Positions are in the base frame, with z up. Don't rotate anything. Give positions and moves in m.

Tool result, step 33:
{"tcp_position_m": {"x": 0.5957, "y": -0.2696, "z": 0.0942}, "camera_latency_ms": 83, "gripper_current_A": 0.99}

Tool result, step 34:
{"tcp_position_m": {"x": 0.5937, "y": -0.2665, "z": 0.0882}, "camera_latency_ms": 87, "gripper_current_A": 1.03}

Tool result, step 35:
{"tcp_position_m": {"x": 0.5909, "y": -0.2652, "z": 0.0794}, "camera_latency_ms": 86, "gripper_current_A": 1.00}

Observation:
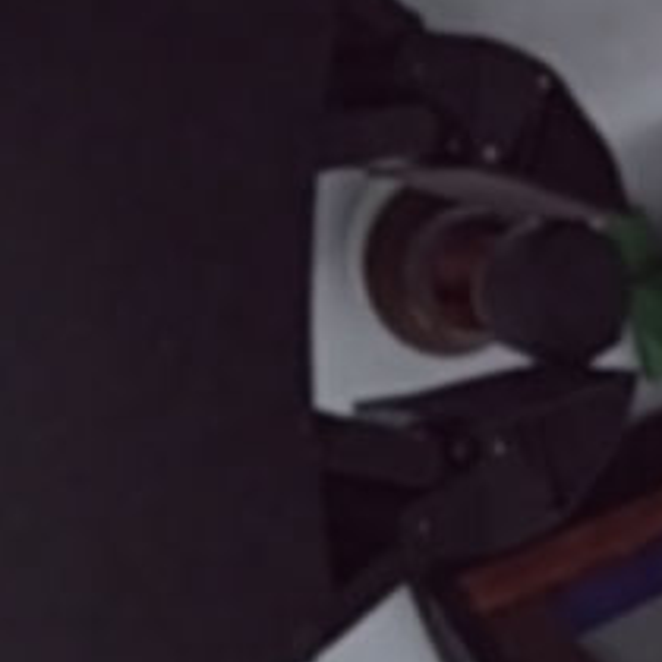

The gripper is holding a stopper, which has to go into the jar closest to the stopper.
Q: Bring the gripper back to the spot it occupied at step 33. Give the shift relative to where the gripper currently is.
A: {"x": 0.0048, "y": -0.0044, "z": 0.0148}

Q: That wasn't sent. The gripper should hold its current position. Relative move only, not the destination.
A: {"x": 0.0000, "y": 0.0000, "z": 0.0000}
